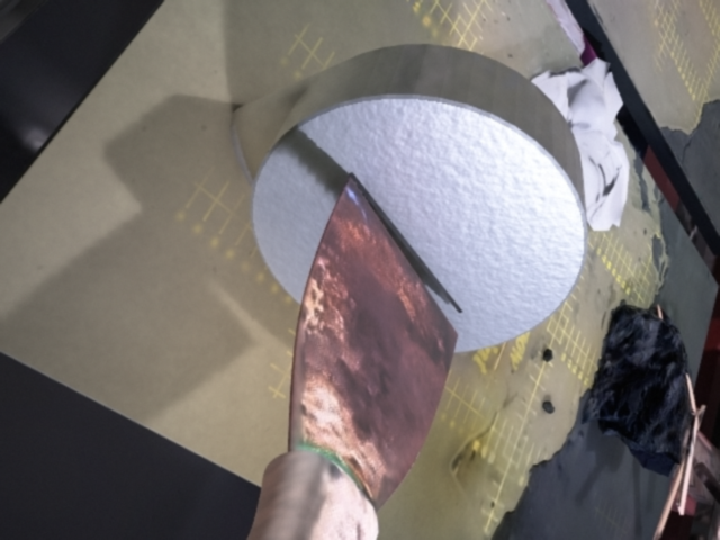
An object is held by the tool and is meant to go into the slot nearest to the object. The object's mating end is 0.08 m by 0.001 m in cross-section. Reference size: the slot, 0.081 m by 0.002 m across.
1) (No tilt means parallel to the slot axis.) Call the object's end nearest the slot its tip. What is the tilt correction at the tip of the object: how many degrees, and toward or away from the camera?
9° toward the camera
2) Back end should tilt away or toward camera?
away
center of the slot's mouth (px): (410, 248)
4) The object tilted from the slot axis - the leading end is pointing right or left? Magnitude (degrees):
right, 4°
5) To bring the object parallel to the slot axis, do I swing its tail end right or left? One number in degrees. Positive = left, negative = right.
-4
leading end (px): (406, 260)
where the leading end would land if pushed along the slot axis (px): (409, 248)
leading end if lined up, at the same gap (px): (407, 260)
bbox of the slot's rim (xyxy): [348, 173, 462, 312]
